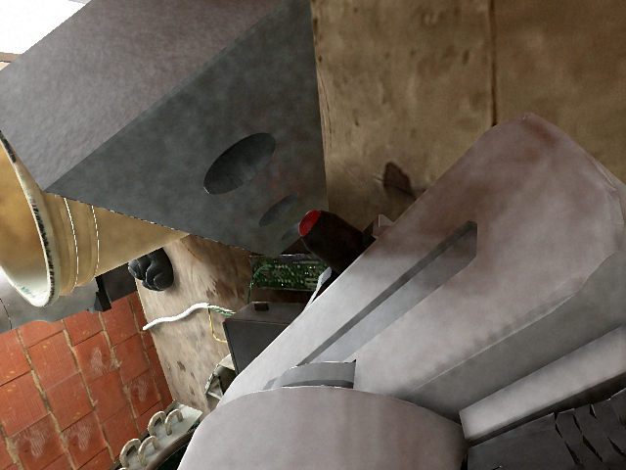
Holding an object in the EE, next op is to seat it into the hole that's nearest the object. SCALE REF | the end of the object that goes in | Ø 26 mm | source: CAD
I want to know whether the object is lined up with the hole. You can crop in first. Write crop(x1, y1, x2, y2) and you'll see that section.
crop(230, 140, 410, 320)
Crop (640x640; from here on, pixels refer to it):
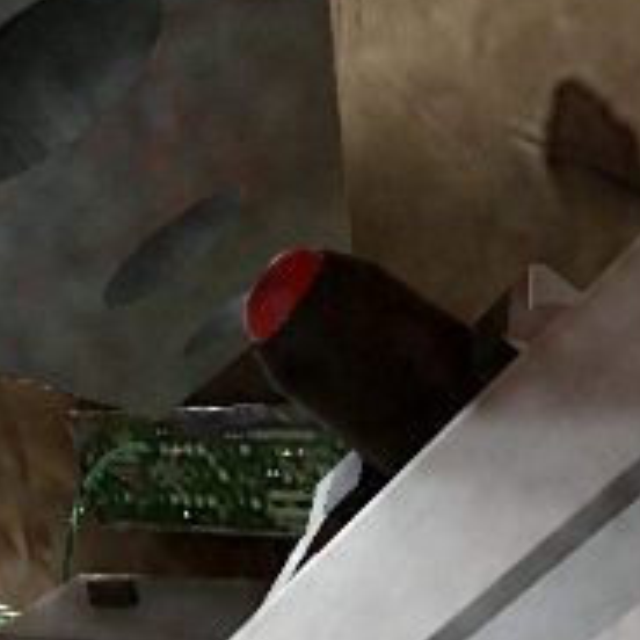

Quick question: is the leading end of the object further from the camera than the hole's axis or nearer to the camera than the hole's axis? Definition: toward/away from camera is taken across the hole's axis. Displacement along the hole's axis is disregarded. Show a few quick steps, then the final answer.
Leading end at [259, 276], hole at [175, 248]
Gap along the axis ≈ 13.1 mm
Pushed straight in, it lands at [207, 214]
Its miss has a component of 6.5 px nearer to the camera
Scale that way ≈ 1.63 px/mm
Offset = 6.5 / 1.63 = 4.0 mm
So: nearer

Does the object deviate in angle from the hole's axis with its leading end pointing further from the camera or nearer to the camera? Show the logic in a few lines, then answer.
If it were straight, the object would be seen about 79° from end-on
It's seen about 96° from end-on
Its back end leans 96 - 79 = 17° further from the camera, so its leading end points nearer to the camera
So: nearer

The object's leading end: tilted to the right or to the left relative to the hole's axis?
left
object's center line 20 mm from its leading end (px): [358, 350]
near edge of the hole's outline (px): [157, 230]
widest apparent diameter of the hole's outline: 182 px
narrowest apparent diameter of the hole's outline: 48 px
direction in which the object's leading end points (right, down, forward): [-0.80, -0.58, -0.17]
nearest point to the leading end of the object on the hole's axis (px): [225, 310]
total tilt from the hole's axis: 22°
